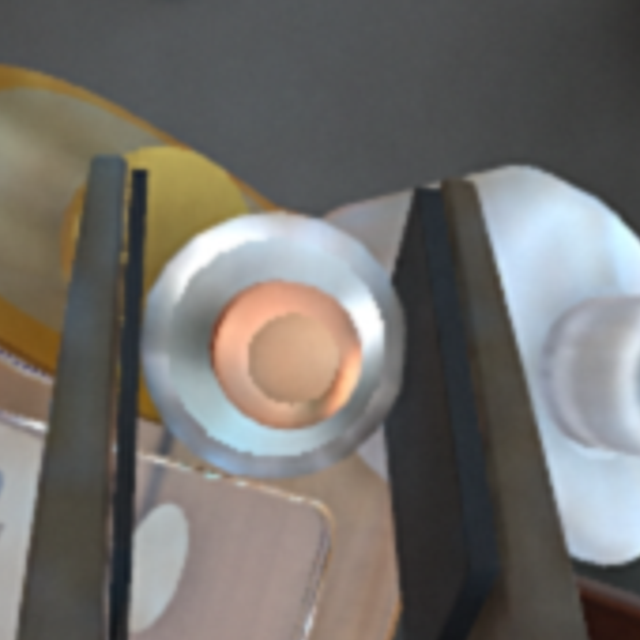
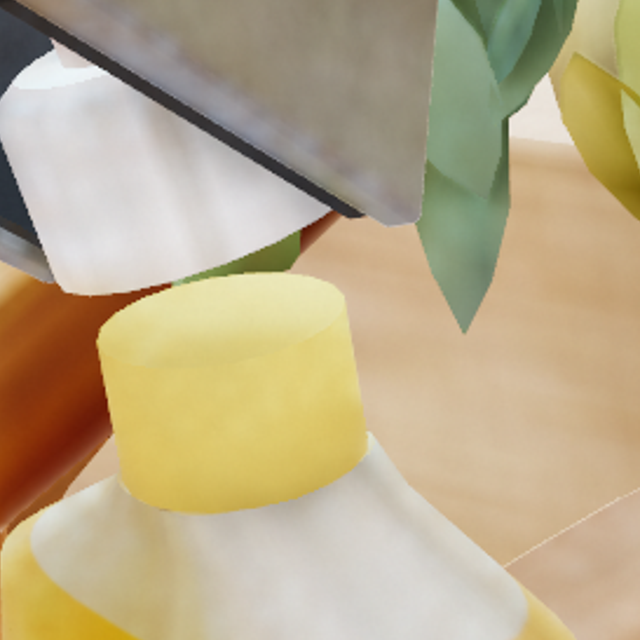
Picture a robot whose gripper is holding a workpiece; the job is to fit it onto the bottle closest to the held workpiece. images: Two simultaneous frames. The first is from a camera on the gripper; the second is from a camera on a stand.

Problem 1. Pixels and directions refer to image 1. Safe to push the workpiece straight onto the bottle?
Not yet. Swing the workpiece's rear end 11.2° right and 2.2° toward the top of the picture, pivoting on its leading end. Shift the workpiece 9.4 mm left and 13.6 mm toward the top of the picture. Then guide it straight on.
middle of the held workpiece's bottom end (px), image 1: (262, 338)
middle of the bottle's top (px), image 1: (164, 236)
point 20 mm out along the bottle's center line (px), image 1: (198, 228)
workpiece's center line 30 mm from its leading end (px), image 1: (286, 354)
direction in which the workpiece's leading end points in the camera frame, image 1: [-0.09, -0.09, 0.99]
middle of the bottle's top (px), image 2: (220, 319)
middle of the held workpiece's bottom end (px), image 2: (211, 223)
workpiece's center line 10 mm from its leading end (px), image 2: (174, 125)
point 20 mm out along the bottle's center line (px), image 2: (186, 129)
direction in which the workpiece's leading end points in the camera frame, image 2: [0.36, 0.92, 0.15]
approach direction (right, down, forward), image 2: [0.18, 0.96, 0.22]
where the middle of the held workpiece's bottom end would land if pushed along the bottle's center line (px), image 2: (239, 377)
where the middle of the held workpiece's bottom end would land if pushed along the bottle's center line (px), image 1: (231, 335)

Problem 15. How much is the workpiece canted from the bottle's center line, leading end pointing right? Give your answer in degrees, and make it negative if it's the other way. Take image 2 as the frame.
10.7

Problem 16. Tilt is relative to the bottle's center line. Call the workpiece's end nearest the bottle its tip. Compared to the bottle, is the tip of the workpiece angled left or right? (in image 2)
Right.

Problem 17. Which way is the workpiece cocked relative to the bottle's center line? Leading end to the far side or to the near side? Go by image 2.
near side

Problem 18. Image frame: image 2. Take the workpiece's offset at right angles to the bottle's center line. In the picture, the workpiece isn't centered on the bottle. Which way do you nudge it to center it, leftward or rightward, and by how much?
Leftward, 0.8 mm

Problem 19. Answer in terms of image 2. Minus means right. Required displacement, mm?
0.8 mm

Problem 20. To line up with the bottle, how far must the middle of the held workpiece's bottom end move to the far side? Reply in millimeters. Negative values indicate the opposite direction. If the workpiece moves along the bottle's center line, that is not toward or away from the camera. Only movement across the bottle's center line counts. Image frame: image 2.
16.5

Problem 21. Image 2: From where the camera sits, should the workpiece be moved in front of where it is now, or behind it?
behind
